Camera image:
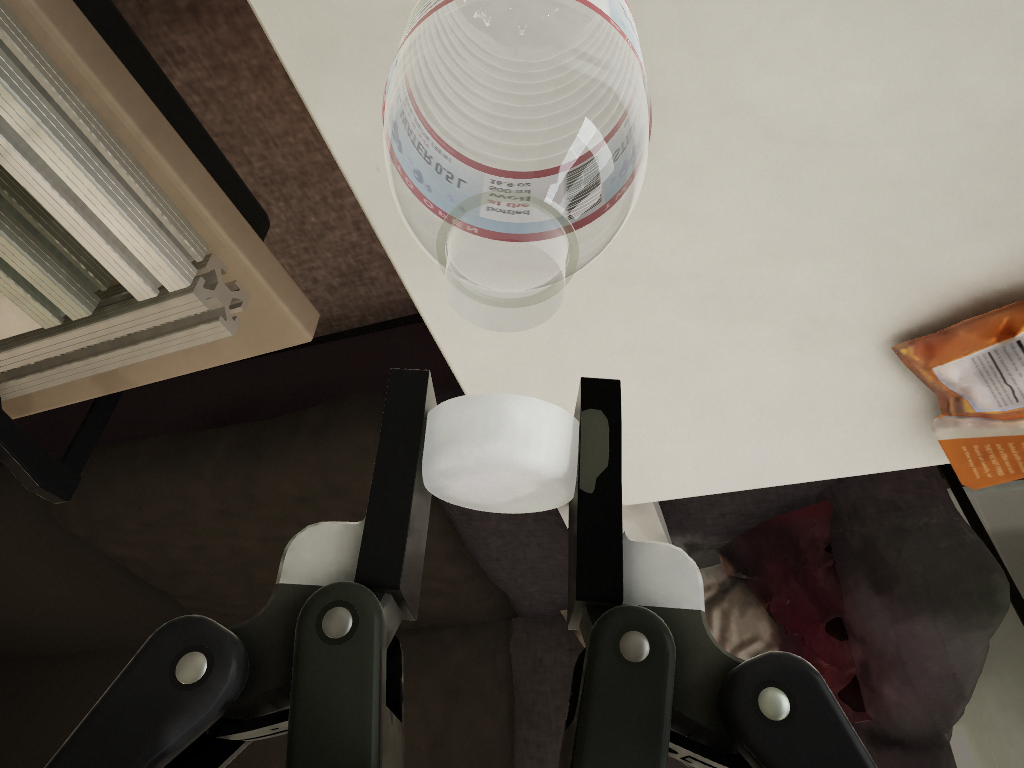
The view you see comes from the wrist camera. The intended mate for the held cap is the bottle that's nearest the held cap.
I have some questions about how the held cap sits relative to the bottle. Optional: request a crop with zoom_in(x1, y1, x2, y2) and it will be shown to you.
zoom_in(330, 160, 750, 580)
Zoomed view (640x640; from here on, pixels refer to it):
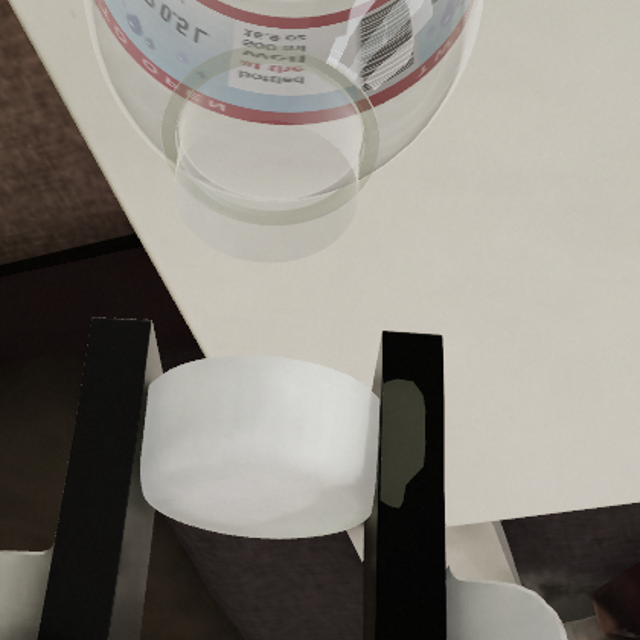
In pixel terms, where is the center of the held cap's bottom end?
(265, 409)
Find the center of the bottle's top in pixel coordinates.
(265, 196)
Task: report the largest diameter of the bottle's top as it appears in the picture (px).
186
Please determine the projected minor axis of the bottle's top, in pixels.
142
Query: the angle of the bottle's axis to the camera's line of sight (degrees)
40.4
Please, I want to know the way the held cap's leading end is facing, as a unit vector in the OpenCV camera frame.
[0.07, -0.88, 0.47]
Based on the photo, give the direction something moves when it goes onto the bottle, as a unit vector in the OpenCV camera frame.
[0.05, -0.74, 0.67]
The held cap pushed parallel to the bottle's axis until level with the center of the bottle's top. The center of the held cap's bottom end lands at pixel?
(274, 279)
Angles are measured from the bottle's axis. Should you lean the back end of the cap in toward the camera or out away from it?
toward
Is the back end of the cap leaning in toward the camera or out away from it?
away
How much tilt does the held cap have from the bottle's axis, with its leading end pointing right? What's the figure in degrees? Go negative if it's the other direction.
0.6
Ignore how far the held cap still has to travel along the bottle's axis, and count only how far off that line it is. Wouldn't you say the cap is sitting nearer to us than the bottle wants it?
No
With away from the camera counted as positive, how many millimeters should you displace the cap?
-14.0 mm
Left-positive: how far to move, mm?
1.8 mm
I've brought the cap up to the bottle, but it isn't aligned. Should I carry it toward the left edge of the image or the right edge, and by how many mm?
The left edge, 1.8 mm
